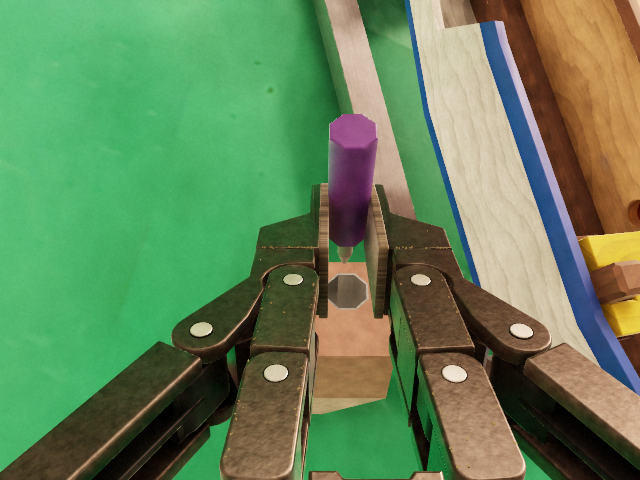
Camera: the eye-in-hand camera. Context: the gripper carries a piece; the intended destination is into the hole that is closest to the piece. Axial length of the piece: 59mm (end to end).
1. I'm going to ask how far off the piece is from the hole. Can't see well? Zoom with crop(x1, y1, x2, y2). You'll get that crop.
crop(250, 160, 420, 330)
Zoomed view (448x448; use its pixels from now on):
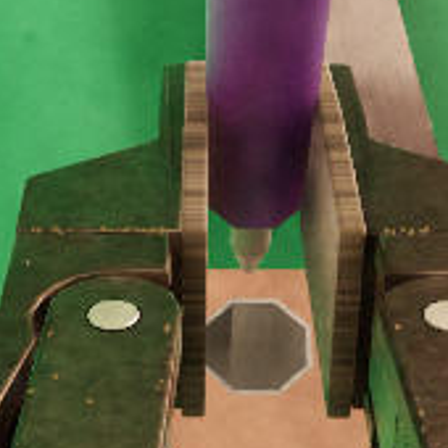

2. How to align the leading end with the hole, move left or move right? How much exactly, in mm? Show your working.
Leading end at (248, 267), hole at (255, 345)
Gap along the axis ≈ 11.7 mm
Pushed straight in, it lands at (244, 323)
Its miss has a component of 11.8 px left
Scale that way ≈ 8.16 px/mm
Offset = 11.8 / 8.16 = 1.4 mm
Answer: 1.4 mm right

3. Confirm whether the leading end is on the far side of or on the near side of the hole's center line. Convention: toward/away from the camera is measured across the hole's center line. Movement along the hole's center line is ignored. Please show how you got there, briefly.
Leading end at (248, 267), hole at (255, 345)
Gap along the axis ≈ 11.7 mm
Pushed straight in, it lands at (244, 323)
Its miss has a component of 21.9 px to the far side
Scale that way ≈ 6.85 px/mm
Offset = 21.9 / 6.85 = 3.2 mm
Answer: Far side

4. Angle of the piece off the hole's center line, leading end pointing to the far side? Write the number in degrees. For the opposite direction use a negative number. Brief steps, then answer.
Leading end at (248, 267)
30 mm back along its center line: (258, 117)
If it were straight, that would be at (259, 97)
The difference has a component of 19.3 px to the near side
At about 7.38 px/mm, that's 19.3 / 7.38 = 2.6 mm
Its rear end leans asin(2.6 / 30) = 5° that way, so its leading end points to the far side
Answer: 5

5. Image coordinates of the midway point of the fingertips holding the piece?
(254, 131)

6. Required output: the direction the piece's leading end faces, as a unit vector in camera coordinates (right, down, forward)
[0.00, 0.54, 0.84]

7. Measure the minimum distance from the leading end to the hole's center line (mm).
3.5
